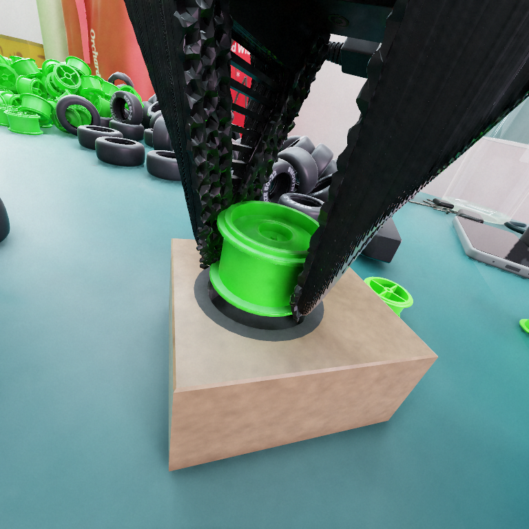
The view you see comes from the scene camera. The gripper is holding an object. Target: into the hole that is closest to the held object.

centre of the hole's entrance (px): [260, 291]
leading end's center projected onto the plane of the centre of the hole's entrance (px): [258, 292]
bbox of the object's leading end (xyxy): [209, 252, 310, 320]
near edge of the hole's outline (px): [252, 327]
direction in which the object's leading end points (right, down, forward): [-0.23, 0.80, 0.56]
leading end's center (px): [261, 281]
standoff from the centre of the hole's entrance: 4.5 mm
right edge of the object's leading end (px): [310, 295]
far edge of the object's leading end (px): [268, 255]
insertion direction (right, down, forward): [-0.21, 0.84, 0.50]
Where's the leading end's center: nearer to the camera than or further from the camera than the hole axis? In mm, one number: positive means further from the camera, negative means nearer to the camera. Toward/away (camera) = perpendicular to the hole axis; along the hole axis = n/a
-0.7
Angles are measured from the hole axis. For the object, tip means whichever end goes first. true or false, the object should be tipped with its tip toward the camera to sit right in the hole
true
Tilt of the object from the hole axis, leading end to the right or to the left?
left
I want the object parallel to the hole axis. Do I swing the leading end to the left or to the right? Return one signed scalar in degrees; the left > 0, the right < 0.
-2
